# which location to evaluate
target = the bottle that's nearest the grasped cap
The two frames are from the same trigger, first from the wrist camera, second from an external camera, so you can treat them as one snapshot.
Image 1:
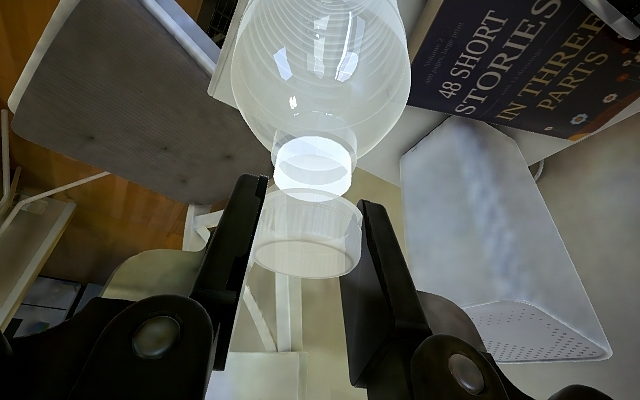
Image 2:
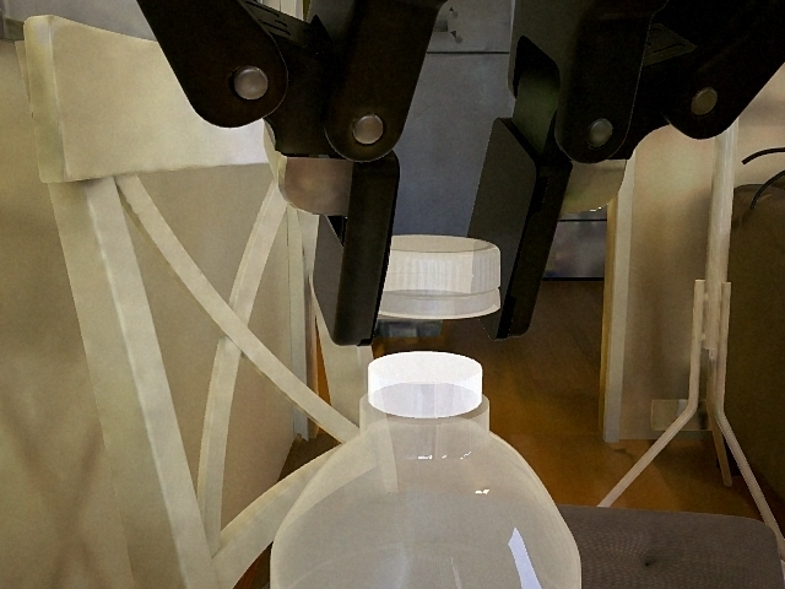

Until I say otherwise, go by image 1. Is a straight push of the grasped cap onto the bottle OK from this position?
Yes. It's lined up and straight, so slide it straight on.
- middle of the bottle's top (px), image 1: (312, 181)
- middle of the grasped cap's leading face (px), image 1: (308, 219)
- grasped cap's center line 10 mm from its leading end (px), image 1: (304, 256)
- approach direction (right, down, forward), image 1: [0.06, -0.84, 0.55]
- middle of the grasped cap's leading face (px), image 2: (426, 303)
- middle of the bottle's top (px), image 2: (424, 366)
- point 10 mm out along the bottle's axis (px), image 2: (425, 315)
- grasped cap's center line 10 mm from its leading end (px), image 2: (428, 250)
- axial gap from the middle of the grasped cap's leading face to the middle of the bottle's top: 12 mm
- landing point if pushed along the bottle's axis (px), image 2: (426, 366)
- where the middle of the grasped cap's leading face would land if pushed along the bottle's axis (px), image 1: (311, 180)
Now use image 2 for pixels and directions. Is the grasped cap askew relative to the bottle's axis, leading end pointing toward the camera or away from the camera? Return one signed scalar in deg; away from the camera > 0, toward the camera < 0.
-1
